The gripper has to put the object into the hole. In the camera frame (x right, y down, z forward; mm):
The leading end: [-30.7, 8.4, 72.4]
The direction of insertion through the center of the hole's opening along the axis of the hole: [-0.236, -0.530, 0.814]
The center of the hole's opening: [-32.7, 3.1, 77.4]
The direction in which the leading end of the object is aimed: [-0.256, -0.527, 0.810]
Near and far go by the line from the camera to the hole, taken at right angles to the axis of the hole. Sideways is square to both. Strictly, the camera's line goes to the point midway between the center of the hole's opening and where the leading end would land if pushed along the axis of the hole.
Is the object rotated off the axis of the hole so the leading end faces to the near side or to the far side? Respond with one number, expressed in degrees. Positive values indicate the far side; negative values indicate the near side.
0
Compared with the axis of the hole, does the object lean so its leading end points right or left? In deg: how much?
1° left
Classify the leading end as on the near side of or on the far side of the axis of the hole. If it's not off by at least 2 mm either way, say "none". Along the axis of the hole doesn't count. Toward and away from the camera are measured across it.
none
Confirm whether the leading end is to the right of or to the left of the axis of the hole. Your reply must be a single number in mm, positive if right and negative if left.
+0.9
